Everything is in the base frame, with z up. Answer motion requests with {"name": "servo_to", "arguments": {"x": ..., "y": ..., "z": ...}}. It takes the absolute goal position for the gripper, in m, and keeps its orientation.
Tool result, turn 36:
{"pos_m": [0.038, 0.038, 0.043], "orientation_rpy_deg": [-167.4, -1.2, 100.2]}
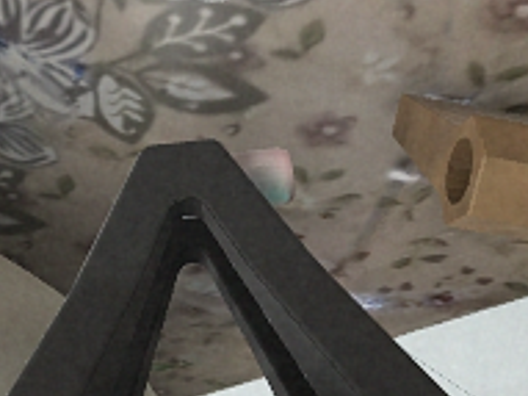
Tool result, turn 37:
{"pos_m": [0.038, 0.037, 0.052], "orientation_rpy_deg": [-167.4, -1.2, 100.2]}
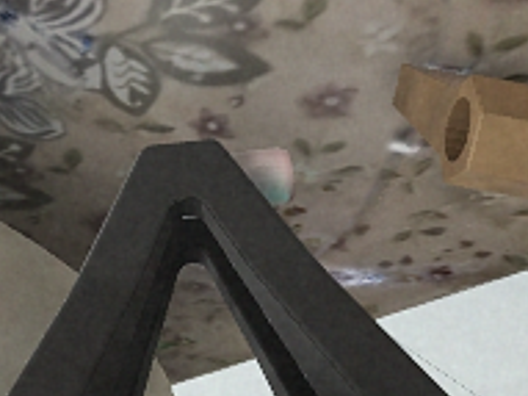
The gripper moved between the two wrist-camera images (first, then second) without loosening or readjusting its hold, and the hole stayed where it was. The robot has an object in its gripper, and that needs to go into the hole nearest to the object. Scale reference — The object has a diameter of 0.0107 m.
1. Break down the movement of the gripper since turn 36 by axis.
[0.000, -0.001, 0.009]
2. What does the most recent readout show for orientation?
[-167.4, -1.2, 100.2]
